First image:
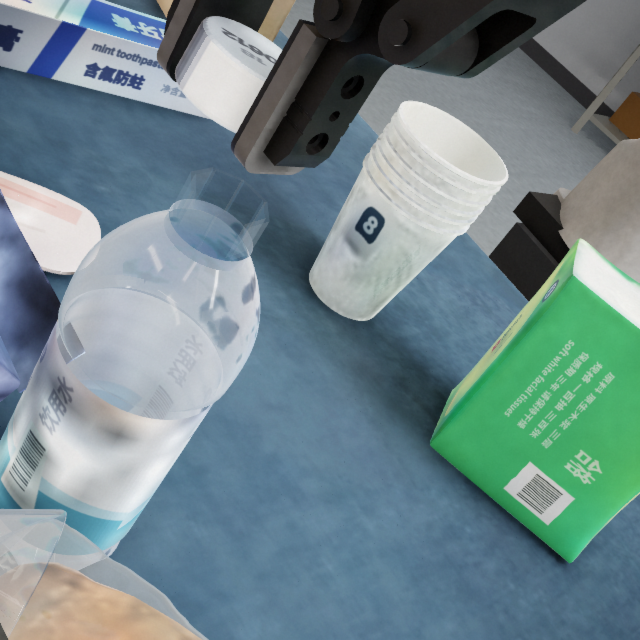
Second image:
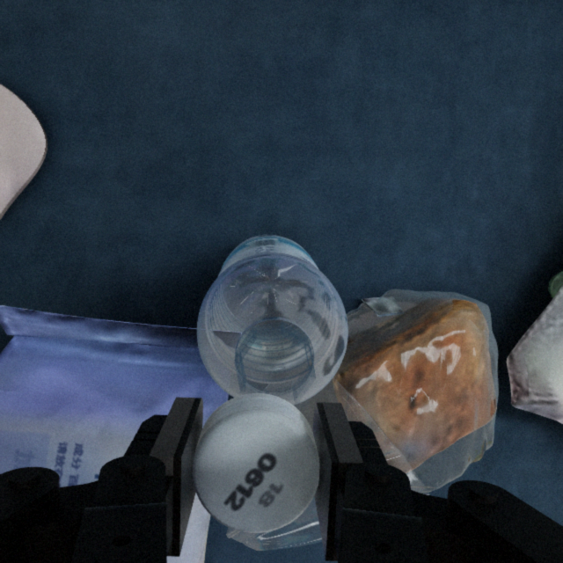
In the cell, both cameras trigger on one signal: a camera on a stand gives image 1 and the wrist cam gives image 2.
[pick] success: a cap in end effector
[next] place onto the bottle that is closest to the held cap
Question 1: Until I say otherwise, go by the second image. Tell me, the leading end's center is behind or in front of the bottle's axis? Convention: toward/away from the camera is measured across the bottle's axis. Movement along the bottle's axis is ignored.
Behind
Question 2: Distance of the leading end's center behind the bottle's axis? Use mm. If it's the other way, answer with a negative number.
12
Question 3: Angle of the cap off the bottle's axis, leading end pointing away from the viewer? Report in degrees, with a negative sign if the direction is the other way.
5.0
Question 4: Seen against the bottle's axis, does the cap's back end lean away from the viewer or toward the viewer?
Toward
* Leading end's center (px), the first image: (227,105)
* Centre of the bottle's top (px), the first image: (230,196)
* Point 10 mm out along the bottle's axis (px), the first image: (246,168)
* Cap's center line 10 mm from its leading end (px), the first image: (247,72)
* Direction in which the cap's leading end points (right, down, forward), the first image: [-0.54, 0.69, 0.47]
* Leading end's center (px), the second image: (256,448)
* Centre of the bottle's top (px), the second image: (275,370)
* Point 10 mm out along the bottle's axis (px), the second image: (276,381)
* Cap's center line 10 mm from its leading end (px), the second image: (256,463)
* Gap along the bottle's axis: 26 mm
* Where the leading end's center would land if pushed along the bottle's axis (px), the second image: (257,410)
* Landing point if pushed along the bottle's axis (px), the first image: (185,183)
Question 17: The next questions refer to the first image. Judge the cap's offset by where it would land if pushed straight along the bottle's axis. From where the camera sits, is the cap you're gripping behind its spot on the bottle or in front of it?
In front
